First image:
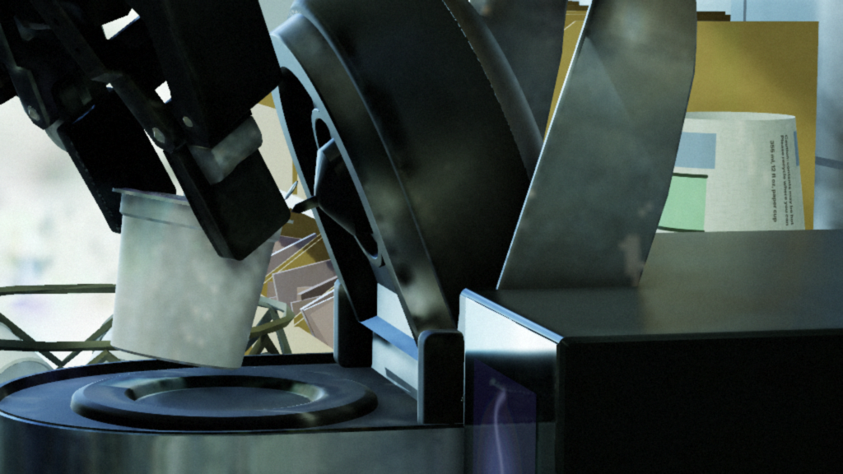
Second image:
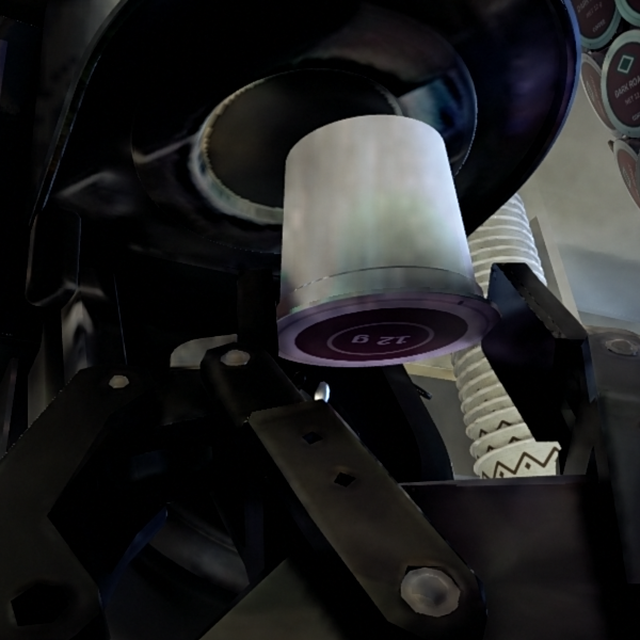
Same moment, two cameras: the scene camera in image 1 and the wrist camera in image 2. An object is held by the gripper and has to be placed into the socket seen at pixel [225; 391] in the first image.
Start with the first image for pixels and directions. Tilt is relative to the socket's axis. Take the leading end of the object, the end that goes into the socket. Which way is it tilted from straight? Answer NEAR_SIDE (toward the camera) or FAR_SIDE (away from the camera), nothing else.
NEAR_SIDE
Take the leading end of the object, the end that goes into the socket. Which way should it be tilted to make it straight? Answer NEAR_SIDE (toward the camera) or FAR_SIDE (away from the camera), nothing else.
FAR_SIDE
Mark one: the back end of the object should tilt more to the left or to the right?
left
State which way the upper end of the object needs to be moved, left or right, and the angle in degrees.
Left, 10.2 degrees
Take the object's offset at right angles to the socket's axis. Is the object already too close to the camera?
No
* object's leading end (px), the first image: [175, 358]
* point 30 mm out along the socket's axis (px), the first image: [225, 283]
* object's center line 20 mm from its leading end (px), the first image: [188, 287]
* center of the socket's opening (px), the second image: [303, 157]
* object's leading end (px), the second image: [363, 157]
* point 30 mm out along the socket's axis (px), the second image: [316, 256]
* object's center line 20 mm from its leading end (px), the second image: [371, 235]
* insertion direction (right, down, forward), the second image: [-0.06, -0.87, 0.49]
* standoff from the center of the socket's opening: 8.3 mm
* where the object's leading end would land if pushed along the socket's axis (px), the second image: [359, 131]
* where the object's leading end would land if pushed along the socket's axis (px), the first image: [175, 387]
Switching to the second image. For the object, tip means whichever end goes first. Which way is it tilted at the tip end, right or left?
right
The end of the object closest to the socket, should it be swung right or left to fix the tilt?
It should be swung left.
